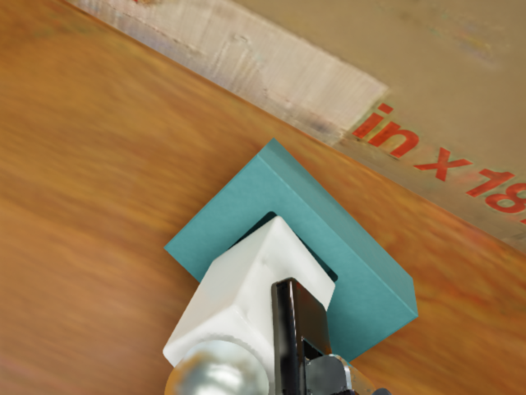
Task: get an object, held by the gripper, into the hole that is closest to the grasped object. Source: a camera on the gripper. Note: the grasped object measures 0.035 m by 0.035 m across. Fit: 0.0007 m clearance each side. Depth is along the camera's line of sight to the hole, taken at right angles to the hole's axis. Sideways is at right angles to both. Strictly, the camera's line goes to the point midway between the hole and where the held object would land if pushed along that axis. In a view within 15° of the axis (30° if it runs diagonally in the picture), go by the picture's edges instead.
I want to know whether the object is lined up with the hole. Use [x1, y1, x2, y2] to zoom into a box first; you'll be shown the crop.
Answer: [100, 75, 420, 395]
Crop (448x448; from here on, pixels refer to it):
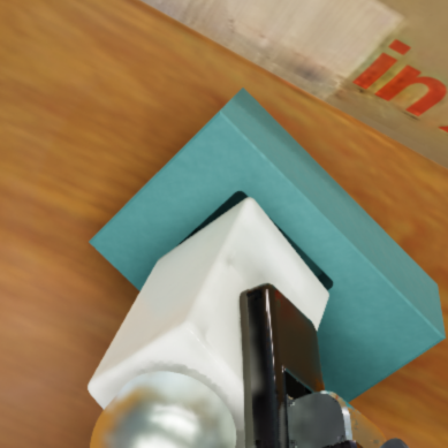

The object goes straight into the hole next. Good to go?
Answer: No. Twist the object 7 degrees counterclockwise, as seen from its rear end. Then slide it straight in.

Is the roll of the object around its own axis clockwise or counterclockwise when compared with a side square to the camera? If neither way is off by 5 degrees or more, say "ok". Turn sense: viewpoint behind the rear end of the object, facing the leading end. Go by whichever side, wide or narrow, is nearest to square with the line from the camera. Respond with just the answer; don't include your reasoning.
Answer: clockwise

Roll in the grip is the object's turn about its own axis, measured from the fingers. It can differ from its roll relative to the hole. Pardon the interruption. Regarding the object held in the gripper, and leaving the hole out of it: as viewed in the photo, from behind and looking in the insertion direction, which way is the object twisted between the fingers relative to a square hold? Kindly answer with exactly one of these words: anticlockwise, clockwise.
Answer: anticlockwise

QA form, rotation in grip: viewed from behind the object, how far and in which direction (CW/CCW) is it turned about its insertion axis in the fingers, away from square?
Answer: 8° CCW

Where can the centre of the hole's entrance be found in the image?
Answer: (241, 275)

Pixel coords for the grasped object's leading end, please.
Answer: (242, 276)

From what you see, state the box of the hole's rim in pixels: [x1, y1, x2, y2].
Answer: [152, 188, 336, 355]

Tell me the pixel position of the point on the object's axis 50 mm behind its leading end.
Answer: (190, 389)

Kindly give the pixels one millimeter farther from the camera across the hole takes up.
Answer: 3.2

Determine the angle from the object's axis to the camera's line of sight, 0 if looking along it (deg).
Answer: 30 degrees

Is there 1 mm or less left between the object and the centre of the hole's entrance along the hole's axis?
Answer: yes

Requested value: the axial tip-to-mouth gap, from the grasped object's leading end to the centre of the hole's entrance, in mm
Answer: 0.6 mm

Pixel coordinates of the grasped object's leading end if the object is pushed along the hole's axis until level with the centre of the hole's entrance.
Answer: (242, 275)
